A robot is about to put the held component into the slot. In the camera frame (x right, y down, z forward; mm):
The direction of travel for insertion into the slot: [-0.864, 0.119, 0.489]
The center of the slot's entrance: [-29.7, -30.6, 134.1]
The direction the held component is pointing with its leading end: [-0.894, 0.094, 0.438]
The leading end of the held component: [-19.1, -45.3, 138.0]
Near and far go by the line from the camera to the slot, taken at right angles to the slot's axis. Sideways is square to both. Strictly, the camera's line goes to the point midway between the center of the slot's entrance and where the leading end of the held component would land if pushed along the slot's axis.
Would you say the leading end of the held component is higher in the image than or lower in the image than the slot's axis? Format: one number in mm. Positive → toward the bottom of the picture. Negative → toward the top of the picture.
-9

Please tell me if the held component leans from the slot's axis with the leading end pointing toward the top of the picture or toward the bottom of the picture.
Up

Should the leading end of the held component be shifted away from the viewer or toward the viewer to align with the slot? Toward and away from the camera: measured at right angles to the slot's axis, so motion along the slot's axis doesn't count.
Toward

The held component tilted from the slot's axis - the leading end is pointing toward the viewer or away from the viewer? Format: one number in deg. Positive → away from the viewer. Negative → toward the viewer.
-2.5
